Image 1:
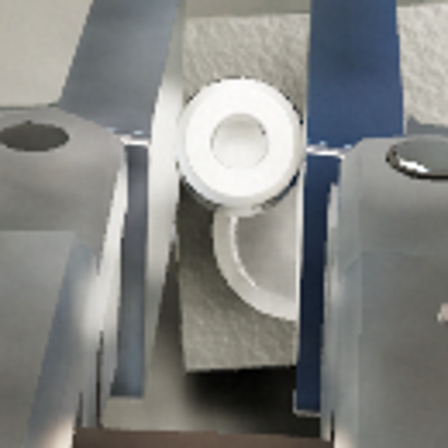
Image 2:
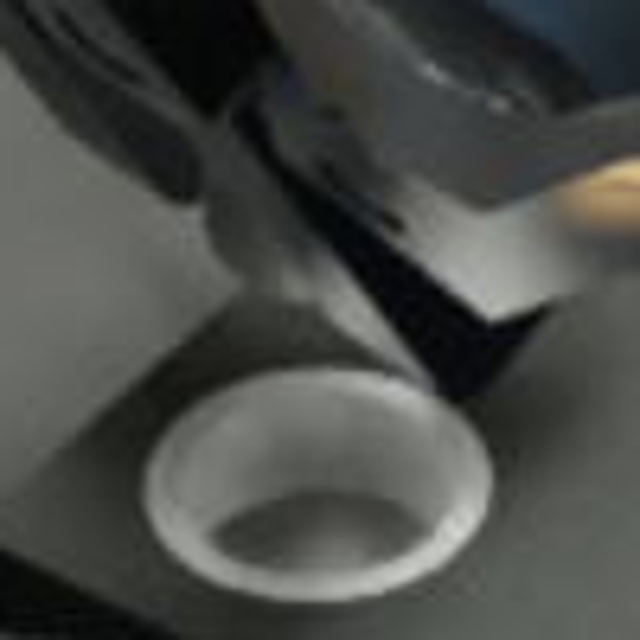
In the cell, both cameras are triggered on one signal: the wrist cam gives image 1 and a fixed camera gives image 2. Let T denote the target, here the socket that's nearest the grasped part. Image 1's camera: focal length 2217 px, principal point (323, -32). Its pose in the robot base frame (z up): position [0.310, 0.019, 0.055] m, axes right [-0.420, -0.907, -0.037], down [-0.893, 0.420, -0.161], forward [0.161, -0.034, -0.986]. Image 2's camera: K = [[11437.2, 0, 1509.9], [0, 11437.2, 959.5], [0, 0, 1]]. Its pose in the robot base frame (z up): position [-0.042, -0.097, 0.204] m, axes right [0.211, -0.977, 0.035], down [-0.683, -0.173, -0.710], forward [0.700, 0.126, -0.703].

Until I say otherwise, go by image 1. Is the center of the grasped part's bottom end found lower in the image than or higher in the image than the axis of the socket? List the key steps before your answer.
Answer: Leading end at (239, 152), socket at (299, 232)
Gap along the axis ≈ 8.5 mm
Pushed straight in, it lands at (246, 160)
Its miss has a component of 72.4 px toward the top of the picture
Scale that way ≈ 11.16 px/mm
Offset = 72.4 / 11.16 = 6.5 mm
Answer: Higher

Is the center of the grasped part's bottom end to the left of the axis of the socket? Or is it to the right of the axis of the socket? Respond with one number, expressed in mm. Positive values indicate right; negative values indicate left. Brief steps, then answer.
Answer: Leading end at (239, 152), socket at (299, 232)
Gap along the axis ≈ 8.5 mm
Pushed straight in, it lands at (246, 160)
Its miss has a component of 53.0 px left
Scale that way ≈ 11.1 px/mm
Offset = 53.0 / 11.1 = 4.8 mm
Answer: -4.8

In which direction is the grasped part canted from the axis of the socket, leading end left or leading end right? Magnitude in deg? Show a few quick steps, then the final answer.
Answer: Leading end at (239, 152)
10 mm back along its center line: (239, 142)
If it were straight, that would be at (230, 142)
The difference has a component of 8.9 px right
At about 12.17 px/mm, that's 8.9 / 12.17 = 0.7 mm
Its rear end leans asin(0.7 / 10) = 4° that way, so its leading end points left
Answer: Left, 4°

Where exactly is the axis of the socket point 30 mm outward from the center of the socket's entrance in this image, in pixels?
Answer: (280, 215)

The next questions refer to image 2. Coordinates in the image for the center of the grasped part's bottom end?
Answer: (326, 224)

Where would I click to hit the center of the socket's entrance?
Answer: (318, 483)

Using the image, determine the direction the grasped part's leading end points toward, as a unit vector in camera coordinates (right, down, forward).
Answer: [-0.10, 0.68, 0.73]

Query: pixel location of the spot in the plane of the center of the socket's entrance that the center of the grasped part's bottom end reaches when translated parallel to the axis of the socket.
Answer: (333, 364)

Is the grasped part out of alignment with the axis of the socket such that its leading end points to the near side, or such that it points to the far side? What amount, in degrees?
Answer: Far side, 3°
